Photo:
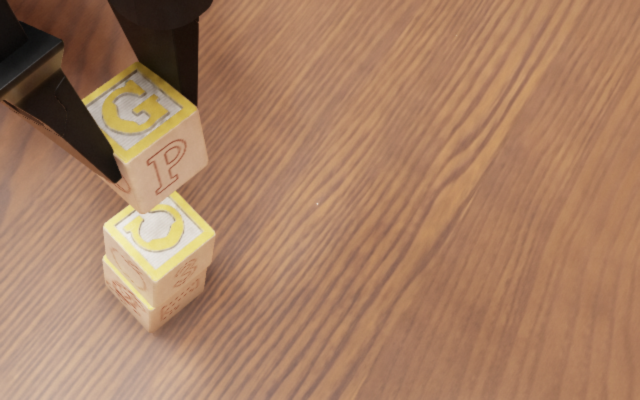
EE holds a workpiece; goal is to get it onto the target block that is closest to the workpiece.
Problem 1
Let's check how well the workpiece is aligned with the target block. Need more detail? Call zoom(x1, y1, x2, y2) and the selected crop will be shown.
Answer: zoom(0, 40, 280, 320)
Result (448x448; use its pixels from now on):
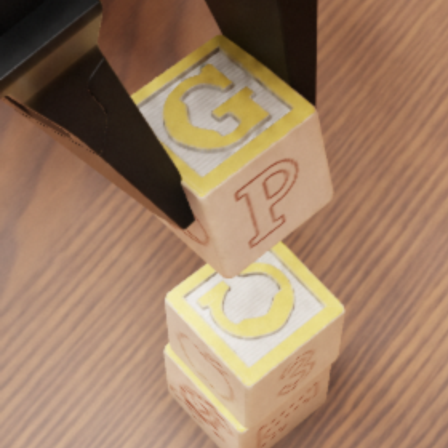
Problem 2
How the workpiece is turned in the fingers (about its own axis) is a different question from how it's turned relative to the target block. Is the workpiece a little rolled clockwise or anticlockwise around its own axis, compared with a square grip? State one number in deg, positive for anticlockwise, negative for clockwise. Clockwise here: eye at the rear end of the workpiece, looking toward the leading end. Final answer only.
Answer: -5
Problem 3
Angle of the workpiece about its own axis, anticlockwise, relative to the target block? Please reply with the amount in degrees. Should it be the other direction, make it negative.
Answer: 0
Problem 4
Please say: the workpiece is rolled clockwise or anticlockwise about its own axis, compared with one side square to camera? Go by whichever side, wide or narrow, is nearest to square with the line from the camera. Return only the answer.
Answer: Anticlockwise
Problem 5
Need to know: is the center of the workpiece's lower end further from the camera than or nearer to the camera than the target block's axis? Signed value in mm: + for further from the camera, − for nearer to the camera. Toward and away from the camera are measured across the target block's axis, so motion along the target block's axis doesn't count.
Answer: 9
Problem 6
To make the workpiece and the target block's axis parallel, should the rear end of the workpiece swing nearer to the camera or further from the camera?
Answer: Nearer
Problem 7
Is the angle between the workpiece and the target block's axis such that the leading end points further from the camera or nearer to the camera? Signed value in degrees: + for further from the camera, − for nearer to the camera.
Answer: -8
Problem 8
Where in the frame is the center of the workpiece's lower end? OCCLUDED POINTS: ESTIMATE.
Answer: (237, 199)
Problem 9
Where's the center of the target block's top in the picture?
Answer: (255, 302)
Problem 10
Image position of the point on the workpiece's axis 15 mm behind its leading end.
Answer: (225, 157)
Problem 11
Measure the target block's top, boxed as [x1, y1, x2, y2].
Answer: [160, 219, 349, 390]
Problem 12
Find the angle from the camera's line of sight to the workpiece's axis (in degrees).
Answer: 37
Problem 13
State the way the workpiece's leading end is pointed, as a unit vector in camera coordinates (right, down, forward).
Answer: [0.02, 0.55, 0.84]
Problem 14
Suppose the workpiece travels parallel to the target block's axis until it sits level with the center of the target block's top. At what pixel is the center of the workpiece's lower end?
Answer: (238, 266)
